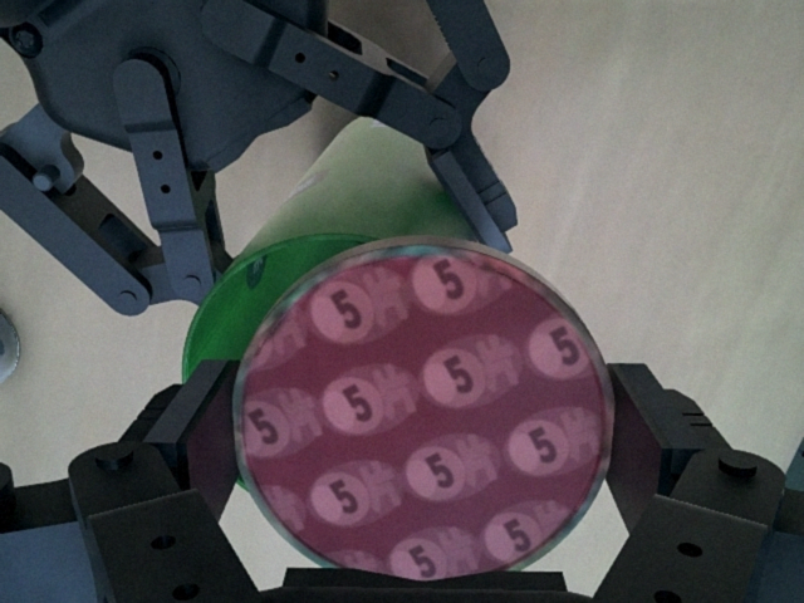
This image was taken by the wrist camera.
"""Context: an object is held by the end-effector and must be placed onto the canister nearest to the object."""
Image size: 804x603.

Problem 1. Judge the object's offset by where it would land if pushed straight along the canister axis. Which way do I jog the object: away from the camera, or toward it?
away
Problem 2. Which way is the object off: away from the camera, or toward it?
toward
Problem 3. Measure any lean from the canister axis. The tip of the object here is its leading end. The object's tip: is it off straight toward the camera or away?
Away, by 4°.
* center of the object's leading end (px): (422, 413)
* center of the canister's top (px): (341, 390)
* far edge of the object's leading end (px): (399, 568)
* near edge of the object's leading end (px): (447, 236)
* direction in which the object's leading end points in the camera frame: [0.03, -0.30, 0.95]
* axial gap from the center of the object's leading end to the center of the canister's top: 9.2 mm
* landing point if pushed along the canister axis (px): (422, 391)
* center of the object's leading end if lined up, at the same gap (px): (336, 412)
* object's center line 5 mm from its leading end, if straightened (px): (421, 426)
